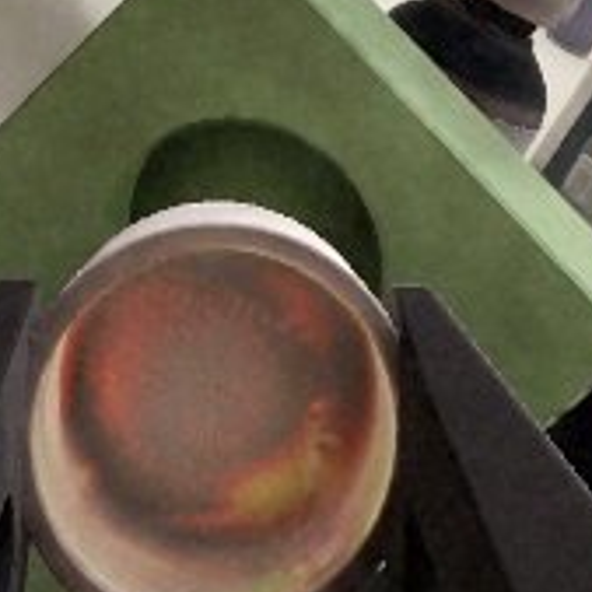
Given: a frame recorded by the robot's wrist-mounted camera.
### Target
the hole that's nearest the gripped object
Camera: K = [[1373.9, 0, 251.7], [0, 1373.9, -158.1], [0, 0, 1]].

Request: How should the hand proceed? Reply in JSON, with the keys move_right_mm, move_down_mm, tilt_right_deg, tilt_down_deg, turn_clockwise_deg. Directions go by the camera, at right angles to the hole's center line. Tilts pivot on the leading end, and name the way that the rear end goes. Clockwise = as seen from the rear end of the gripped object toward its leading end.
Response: {"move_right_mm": -6.9, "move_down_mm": 2.3, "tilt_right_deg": -15, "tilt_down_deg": 7, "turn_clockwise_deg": 0}

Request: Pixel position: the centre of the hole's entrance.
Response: (237, 262)

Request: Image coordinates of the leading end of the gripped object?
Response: (216, 371)

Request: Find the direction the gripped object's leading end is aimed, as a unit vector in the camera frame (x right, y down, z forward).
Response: [-0.02, 0.10, 0.99]

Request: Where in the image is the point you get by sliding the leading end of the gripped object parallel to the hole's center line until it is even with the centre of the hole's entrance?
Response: (300, 246)

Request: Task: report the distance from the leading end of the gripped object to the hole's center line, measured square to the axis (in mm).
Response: 7.3 mm
